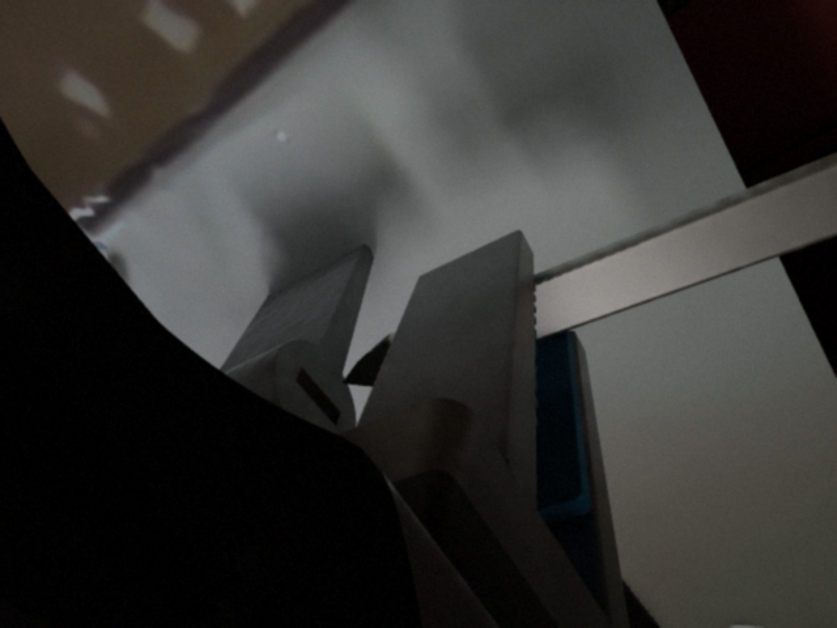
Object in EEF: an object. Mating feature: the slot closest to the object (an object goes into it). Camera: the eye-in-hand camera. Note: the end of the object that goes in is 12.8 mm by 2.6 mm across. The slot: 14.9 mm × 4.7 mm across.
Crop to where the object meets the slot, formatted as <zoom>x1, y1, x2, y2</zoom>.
<zoom>260, 310, 410, 460</zoom>
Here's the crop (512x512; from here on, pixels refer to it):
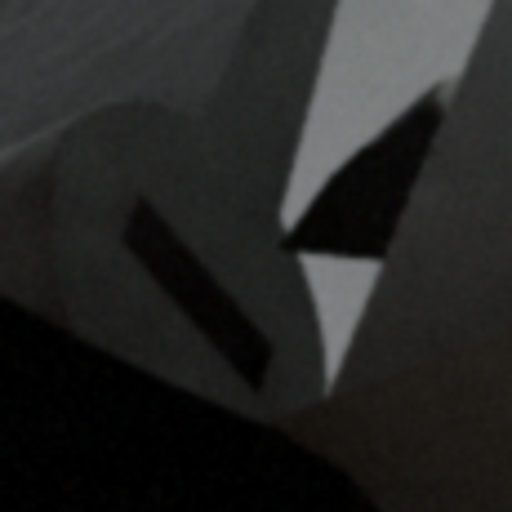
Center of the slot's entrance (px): (199, 295)
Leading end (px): (276, 250)
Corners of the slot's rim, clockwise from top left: (139, 193), (273, 347), (258, 395), (120, 239)
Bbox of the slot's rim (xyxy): [120, 193, 273, 395]
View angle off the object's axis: 56°
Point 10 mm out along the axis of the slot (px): (322, 240)
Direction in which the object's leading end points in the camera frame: [-0.83, 0.35, 0.43]
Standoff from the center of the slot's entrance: 0.5 cm
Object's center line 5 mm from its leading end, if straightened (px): (337, 222)
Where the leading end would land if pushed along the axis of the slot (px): (222, 274)
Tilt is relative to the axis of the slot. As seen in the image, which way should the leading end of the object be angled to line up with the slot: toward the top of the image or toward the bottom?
bottom
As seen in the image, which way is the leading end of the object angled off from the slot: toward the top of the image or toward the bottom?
top
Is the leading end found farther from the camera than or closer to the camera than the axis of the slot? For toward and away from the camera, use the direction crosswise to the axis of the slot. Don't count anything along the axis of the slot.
Farther
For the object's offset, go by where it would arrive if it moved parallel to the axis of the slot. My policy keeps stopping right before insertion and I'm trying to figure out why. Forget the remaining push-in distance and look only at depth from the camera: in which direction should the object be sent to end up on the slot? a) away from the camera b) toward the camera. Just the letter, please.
b
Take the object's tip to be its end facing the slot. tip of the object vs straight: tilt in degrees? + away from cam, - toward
+4°
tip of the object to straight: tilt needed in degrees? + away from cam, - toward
-4°
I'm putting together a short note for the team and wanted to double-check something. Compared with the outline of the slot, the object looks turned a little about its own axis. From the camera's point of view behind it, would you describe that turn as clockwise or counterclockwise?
Clockwise
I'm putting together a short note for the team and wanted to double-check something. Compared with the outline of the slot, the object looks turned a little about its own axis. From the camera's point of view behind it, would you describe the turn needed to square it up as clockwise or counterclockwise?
Counterclockwise
